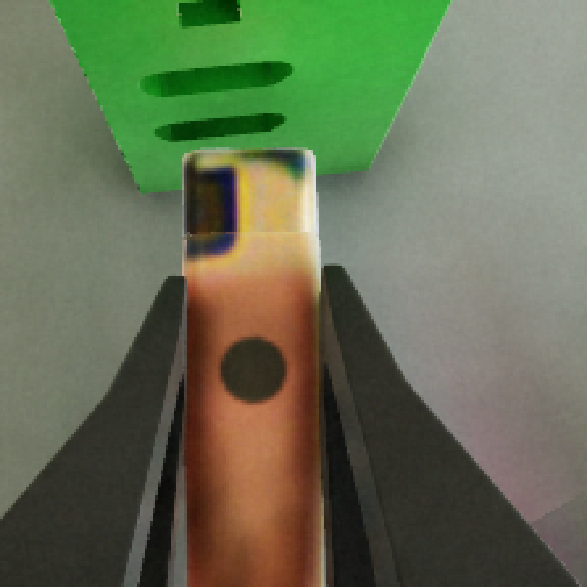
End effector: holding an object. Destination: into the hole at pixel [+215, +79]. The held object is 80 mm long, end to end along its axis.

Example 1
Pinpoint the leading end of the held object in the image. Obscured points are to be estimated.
[248, 153]

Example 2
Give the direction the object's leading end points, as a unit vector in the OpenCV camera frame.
[-0.01, -0.99, 0.11]

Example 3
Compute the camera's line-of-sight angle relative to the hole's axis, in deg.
70

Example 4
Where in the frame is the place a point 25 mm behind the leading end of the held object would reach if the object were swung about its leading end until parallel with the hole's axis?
[264, 299]

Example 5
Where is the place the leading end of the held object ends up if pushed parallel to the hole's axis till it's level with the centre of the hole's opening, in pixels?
[242, 101]

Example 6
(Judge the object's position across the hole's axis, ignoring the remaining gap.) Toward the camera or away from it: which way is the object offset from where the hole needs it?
Away

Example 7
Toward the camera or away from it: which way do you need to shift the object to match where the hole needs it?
Toward

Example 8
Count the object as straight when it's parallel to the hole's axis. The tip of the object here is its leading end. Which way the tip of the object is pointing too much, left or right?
It points too much to the right.

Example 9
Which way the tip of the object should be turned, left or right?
It should be turned to the left.
